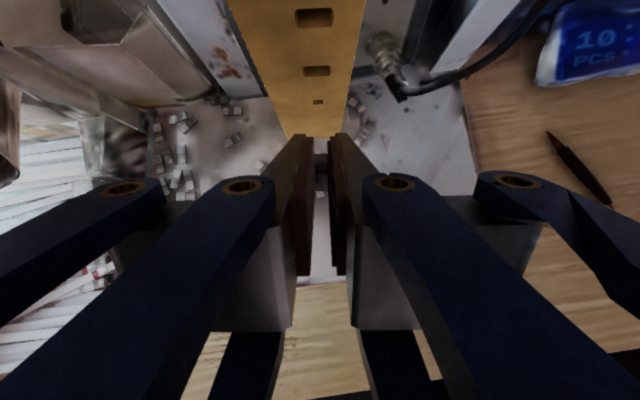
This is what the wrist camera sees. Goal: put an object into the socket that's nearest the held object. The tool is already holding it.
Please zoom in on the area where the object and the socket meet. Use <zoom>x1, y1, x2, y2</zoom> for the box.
<zoom>210, 20, 410, 220</zoom>
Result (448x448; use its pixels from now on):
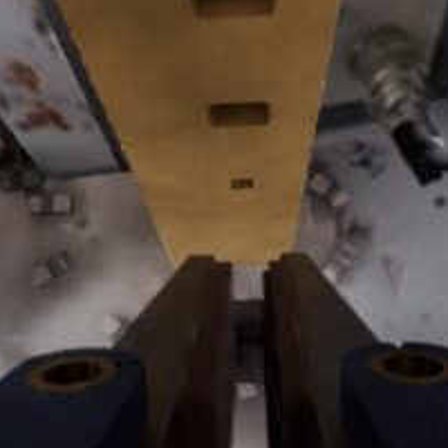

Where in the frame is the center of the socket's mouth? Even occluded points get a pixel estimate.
(239, 115)

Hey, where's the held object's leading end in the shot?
(246, 300)

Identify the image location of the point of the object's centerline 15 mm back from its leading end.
(250, 381)

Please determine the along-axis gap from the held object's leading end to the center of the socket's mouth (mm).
37.2 mm

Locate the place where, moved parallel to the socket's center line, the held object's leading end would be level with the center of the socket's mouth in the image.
(238, 105)

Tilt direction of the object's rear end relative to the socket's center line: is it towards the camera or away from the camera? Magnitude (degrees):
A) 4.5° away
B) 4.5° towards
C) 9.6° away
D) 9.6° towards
A

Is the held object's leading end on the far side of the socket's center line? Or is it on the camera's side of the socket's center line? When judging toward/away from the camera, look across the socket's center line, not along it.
Camera's side

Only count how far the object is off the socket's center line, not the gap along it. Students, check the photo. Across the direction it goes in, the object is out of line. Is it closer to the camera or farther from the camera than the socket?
Closer
